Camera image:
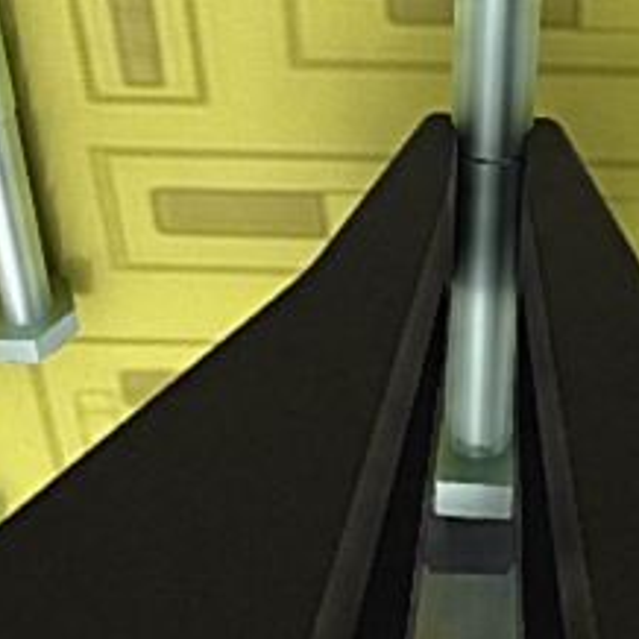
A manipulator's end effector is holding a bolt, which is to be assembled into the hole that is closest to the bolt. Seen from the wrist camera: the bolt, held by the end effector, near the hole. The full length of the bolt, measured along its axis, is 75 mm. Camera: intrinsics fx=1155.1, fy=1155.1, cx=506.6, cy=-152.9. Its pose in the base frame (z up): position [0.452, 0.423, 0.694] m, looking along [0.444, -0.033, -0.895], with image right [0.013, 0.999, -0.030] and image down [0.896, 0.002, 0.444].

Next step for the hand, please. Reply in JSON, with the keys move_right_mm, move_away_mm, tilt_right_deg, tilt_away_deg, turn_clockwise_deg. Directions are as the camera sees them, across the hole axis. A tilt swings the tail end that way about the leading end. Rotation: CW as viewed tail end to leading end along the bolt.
{"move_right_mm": -0.6, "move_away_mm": -0.2, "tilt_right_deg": -3, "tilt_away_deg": -5, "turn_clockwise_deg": 0}
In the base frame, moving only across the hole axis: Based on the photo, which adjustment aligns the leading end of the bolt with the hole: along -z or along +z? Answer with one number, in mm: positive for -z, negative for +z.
0
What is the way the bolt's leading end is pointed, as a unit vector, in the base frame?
[1.00, -0.05, 0.08]
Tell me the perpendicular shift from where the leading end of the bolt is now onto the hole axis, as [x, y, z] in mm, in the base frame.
[0.0, -0.6, 0.3]
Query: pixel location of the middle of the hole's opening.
(472, 509)
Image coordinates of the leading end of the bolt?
(476, 466)
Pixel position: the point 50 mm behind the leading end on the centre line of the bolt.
(495, 61)
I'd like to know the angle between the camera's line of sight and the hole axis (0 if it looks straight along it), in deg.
34 degrees
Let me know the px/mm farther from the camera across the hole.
8.8
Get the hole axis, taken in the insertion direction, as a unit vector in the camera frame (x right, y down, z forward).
[0.01, 0.90, 0.44]
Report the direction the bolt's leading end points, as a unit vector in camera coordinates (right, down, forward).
[-0.04, 0.93, 0.37]
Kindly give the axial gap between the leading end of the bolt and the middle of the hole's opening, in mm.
7 mm
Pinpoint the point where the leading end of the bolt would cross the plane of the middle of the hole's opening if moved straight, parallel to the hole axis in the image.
(478, 506)
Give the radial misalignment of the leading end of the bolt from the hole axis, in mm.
1 mm
